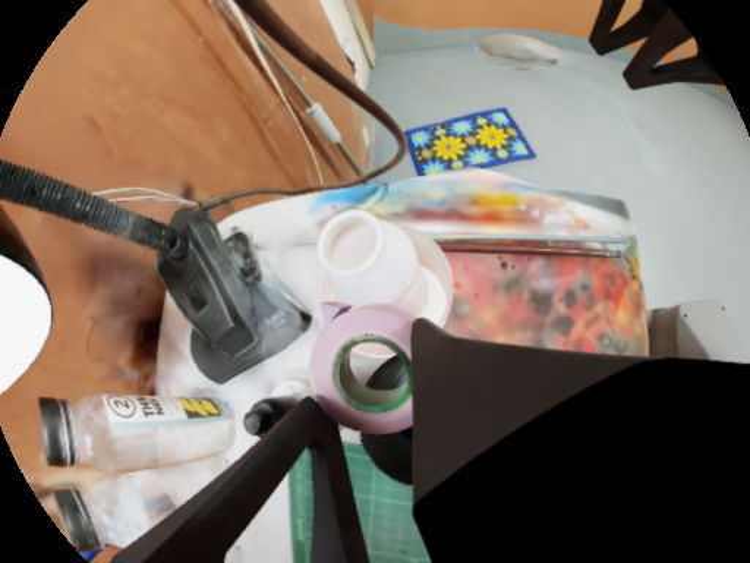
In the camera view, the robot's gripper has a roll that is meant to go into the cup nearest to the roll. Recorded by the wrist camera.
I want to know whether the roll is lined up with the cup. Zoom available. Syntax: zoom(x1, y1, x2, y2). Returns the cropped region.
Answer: zoom(230, 130, 630, 530)
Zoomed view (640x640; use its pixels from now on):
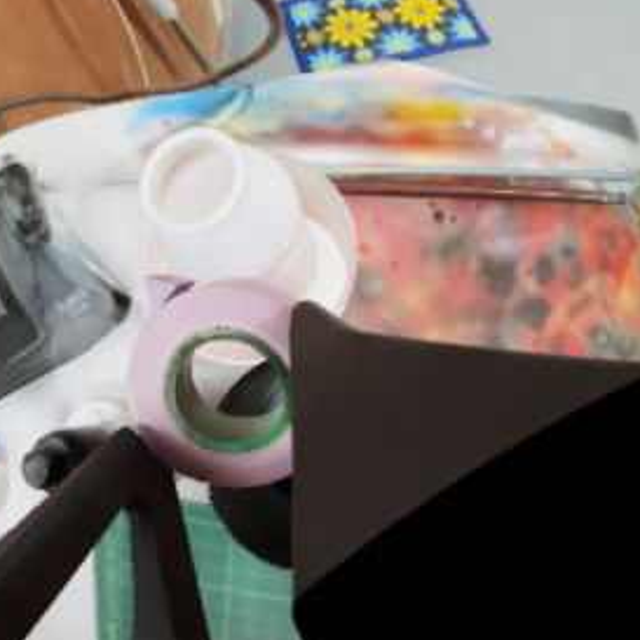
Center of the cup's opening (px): (321, 467)
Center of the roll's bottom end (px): (242, 370)
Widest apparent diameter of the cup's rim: 236 px
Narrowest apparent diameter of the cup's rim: 223 px
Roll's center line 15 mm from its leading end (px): (227, 389)
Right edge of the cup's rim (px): (442, 461)

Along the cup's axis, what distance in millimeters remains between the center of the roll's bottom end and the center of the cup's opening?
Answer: Unclear from nearly end-on: about 11 to 24 mm. A look from the side would settle it.
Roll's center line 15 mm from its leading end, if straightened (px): (222, 370)
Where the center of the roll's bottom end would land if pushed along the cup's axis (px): (259, 369)

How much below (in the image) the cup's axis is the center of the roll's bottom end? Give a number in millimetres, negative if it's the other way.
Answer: -26.3

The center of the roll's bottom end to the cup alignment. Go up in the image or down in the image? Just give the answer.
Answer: Down

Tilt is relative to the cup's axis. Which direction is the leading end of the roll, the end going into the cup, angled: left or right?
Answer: left

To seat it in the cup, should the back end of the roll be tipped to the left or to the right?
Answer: left

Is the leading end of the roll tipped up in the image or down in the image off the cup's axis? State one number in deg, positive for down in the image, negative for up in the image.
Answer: -14
